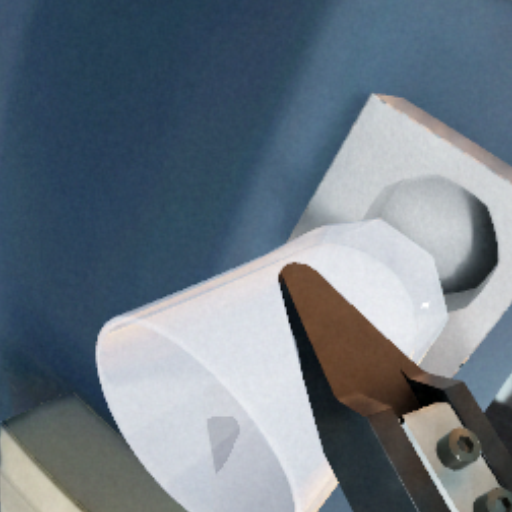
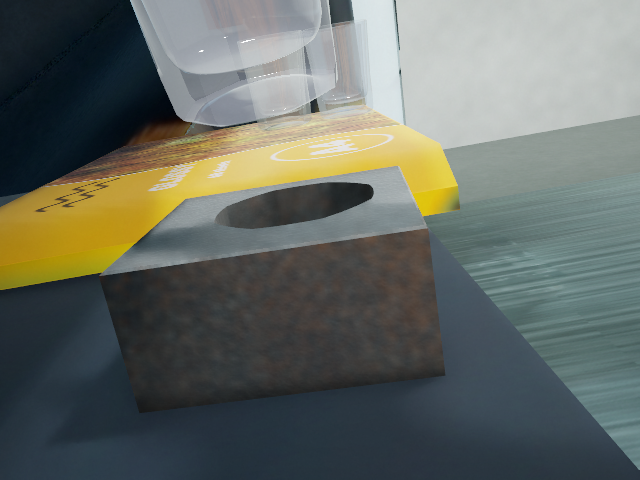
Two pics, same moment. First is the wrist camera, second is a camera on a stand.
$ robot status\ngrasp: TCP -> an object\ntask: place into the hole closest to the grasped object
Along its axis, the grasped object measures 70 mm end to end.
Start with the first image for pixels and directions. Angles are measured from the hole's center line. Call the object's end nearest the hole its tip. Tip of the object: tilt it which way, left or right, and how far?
9° to the left
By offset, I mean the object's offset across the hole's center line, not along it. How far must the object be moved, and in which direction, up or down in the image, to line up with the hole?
5.1 mm up
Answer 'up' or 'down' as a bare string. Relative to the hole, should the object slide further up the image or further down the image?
up
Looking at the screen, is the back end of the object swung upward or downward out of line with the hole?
downward
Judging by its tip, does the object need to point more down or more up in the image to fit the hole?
down
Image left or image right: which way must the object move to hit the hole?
Image right
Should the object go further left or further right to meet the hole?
right
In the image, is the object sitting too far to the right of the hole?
No
